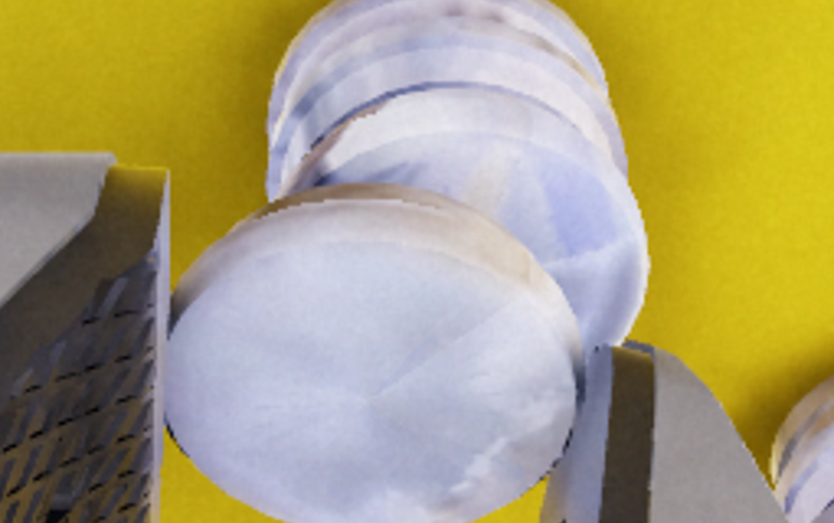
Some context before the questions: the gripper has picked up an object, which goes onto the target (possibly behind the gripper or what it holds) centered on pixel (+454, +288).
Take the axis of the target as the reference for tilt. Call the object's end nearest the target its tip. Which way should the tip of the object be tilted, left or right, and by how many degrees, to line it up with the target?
Left, 3 degrees

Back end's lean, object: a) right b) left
b

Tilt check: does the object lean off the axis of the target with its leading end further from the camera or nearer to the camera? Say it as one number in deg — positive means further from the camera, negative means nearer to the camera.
-2

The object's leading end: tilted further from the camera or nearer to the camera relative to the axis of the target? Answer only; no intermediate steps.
nearer

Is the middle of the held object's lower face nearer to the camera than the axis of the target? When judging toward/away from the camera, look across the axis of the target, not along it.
yes

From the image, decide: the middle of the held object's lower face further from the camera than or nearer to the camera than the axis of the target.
nearer

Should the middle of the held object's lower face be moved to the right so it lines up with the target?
yes

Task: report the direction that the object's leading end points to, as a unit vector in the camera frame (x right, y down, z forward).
[0.02, -0.60, 0.80]

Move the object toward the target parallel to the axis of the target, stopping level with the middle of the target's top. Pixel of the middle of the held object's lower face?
(375, 278)
